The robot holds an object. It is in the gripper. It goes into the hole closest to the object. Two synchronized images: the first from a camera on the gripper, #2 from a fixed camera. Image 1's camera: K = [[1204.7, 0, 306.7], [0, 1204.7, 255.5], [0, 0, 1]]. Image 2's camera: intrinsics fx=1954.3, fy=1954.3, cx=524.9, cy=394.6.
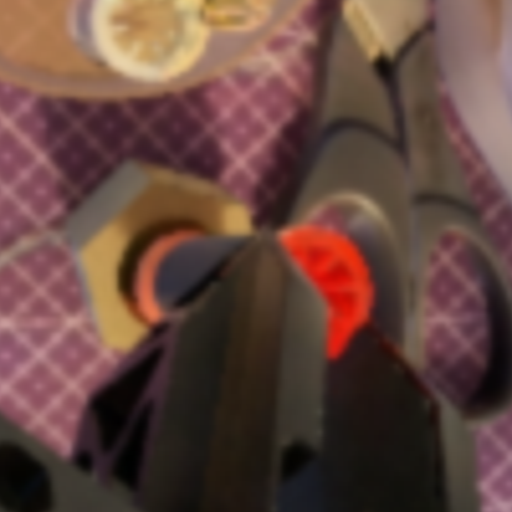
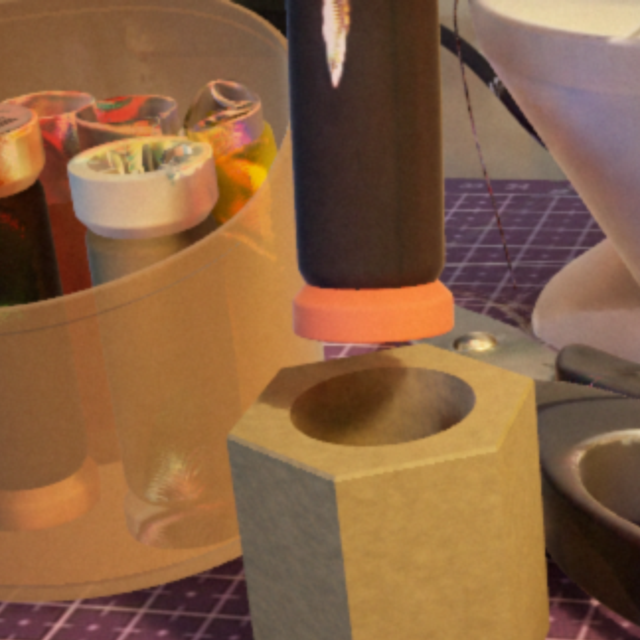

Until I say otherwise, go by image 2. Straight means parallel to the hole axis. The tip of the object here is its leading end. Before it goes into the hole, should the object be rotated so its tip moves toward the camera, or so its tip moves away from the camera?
It should be rotated so its tip moves away from the camera.
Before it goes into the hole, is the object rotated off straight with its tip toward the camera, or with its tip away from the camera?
It's rotated with its tip toward the camera.
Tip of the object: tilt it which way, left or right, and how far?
3.7° to the right
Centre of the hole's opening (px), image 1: (176, 276)
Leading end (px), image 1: (185, 284)
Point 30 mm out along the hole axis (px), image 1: (206, 312)
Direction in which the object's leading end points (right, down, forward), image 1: [-0.42, 0.00, 0.91]
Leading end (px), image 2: (373, 330)
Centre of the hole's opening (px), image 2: (382, 404)
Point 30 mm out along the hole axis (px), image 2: (358, 164)
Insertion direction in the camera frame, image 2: [0.06, 0.91, 0.42]
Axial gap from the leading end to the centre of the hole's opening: 10 mm
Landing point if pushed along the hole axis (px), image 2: (381, 403)
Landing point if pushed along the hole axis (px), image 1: (176, 274)
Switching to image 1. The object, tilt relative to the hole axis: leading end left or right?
Left
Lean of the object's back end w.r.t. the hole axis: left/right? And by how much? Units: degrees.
Right, 9.6°
